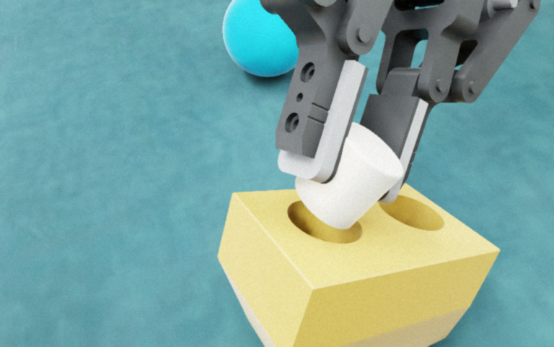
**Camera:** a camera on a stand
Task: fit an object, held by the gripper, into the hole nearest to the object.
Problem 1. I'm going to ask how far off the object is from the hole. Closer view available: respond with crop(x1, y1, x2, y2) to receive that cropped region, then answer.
crop(210, 80, 440, 310)
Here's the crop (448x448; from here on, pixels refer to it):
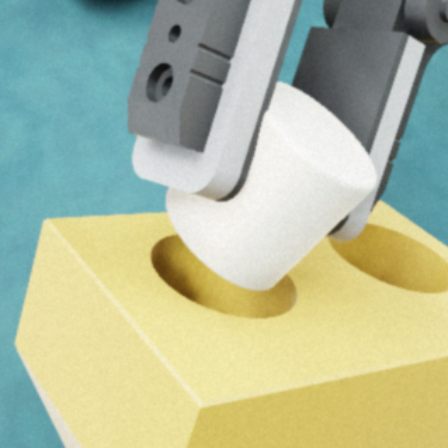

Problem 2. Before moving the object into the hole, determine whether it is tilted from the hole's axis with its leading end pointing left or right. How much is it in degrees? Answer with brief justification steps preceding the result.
Leading end at x=222, y=234
20 mm back along its center line: x=296, y=156
If it were straight, that would be at x=256, y=132
The difference has a component of 45.1 px right
At about 6.04 px/mm, that's 45.1 / 6.04 = 7.5 mm
Its tail end leans asin(7.5 / 20) = 22° that way, so its leading end points left
Final answer: Left, 22 degrees

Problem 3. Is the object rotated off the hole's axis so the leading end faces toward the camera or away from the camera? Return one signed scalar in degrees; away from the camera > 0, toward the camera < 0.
3

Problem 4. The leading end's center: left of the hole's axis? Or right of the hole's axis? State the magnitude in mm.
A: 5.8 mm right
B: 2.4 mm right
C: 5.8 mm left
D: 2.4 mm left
D

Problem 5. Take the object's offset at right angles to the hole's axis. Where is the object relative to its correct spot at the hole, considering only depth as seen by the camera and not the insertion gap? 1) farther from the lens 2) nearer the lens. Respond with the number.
2
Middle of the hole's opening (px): x=224, y=272
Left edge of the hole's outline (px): x=152, y=248
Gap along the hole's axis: 9.5 mm
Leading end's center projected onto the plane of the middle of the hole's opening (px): x=207, y=279
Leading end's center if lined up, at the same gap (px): x=239, y=229
